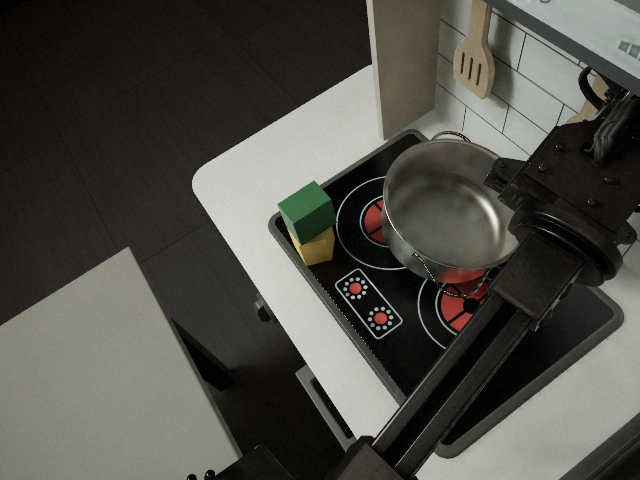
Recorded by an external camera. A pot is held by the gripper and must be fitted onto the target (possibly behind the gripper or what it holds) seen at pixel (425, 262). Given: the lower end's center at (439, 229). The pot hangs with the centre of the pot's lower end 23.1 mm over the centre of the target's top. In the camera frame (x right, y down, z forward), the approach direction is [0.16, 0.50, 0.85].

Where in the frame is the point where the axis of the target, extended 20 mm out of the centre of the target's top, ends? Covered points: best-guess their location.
(425, 251)

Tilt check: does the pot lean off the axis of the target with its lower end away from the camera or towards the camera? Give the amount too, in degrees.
2° away

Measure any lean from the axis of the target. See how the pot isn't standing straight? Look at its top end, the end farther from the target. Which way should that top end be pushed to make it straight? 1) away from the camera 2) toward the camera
1

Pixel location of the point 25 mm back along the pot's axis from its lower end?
(448, 216)

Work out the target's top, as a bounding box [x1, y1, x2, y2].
[271, 131, 617, 449]

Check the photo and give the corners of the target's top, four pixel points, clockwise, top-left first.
(271, 221), (411, 131), (617, 314), (445, 449)

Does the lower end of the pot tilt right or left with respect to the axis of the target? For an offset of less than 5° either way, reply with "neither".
left

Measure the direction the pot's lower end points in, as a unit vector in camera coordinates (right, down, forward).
[-0.07, 0.44, 0.90]

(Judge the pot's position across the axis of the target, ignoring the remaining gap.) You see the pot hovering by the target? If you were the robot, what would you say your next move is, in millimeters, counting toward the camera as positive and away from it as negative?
+21.3 mm

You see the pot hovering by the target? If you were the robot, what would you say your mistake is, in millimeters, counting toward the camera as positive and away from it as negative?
-21.3 mm

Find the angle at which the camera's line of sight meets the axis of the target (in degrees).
28

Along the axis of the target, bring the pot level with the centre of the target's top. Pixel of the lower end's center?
(438, 242)
